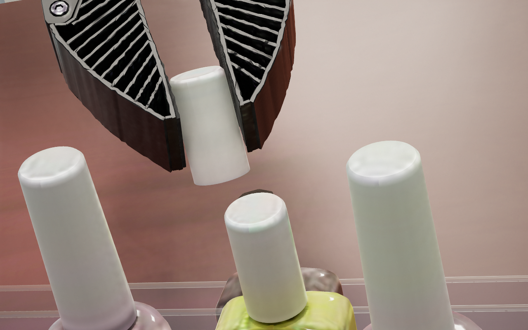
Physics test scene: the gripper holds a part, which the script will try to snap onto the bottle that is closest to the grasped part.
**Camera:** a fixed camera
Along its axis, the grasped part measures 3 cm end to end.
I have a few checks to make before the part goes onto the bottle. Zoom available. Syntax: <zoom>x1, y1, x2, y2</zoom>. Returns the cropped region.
<zoom>100, 40, 370, 310</zoom>
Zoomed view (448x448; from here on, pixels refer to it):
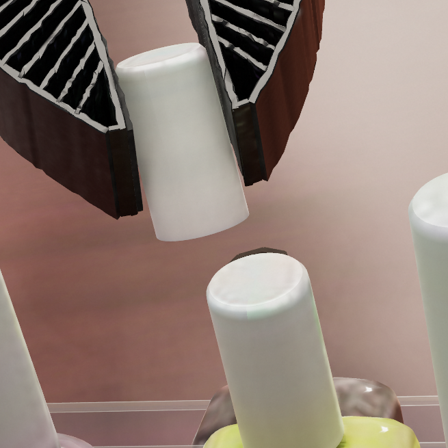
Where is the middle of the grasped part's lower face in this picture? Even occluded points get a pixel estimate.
(202, 225)
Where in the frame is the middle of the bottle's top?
(256, 266)
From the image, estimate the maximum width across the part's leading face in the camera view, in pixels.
96 px
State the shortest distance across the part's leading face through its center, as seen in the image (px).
22 px
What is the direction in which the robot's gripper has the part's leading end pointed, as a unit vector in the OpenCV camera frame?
[0.24, 0.94, 0.23]
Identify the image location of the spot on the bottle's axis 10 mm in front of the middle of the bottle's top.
(245, 217)
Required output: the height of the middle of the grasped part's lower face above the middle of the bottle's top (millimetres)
11.5 mm
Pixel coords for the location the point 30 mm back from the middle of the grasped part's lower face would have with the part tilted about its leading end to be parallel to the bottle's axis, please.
(164, 70)
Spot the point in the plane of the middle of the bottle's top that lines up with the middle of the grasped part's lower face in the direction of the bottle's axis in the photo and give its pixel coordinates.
(216, 281)
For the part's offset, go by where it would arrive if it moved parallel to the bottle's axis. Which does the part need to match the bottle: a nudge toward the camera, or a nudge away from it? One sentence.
It needs a nudge away from the camera.
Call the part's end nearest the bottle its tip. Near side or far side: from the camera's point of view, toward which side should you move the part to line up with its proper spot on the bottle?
Far side
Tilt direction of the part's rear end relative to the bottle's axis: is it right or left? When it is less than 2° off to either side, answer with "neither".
neither
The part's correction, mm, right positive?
7.3 mm
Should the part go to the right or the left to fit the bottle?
It should go to the right.
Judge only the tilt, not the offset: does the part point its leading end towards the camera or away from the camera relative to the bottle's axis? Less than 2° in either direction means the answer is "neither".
towards
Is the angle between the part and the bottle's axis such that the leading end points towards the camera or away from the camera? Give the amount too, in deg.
towards, 17°
